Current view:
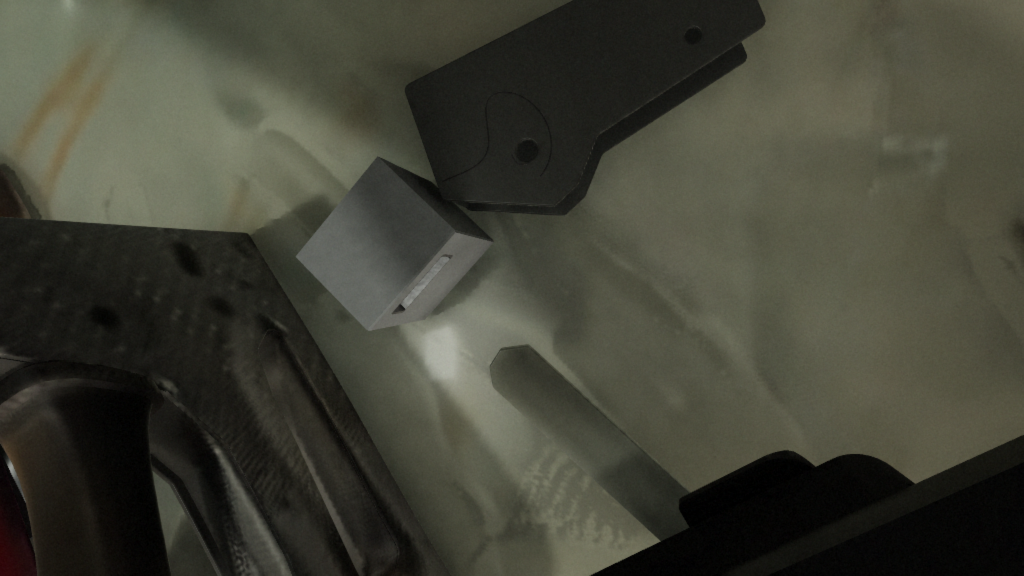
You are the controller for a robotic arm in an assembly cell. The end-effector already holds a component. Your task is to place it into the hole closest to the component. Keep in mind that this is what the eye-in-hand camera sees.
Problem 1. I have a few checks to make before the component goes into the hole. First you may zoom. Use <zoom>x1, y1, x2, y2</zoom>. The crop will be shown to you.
<zoom>320, 140, 680, 500</zoom>
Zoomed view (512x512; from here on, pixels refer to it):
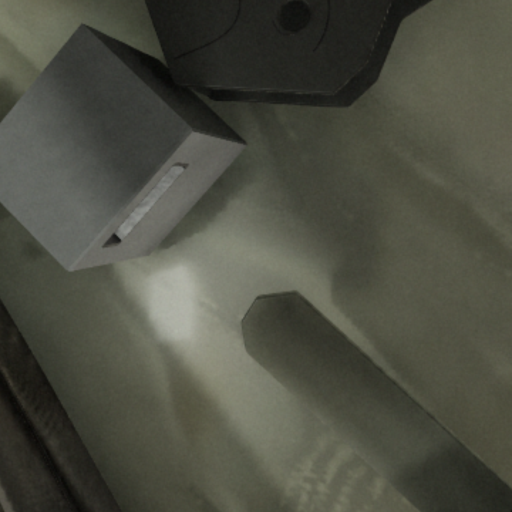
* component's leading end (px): (250, 303)
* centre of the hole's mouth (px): (145, 205)
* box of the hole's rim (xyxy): [103, 165, 186, 245]
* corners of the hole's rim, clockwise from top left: (173, 165), (186, 167), (120, 242), (103, 245)
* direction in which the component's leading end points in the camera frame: [-0.73, -0.68, 0.00]
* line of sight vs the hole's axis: 75°
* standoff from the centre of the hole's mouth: 28 mm
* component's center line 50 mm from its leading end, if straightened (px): (453, 503)
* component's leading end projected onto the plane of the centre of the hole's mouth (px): (145, 200)
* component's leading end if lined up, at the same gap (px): (248, 307)
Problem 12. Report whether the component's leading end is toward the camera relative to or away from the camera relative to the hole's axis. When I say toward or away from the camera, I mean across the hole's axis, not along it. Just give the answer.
toward
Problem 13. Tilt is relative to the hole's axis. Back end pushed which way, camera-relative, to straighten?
Toward the camera.
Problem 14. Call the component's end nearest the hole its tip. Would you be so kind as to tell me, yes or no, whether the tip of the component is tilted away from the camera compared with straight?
No
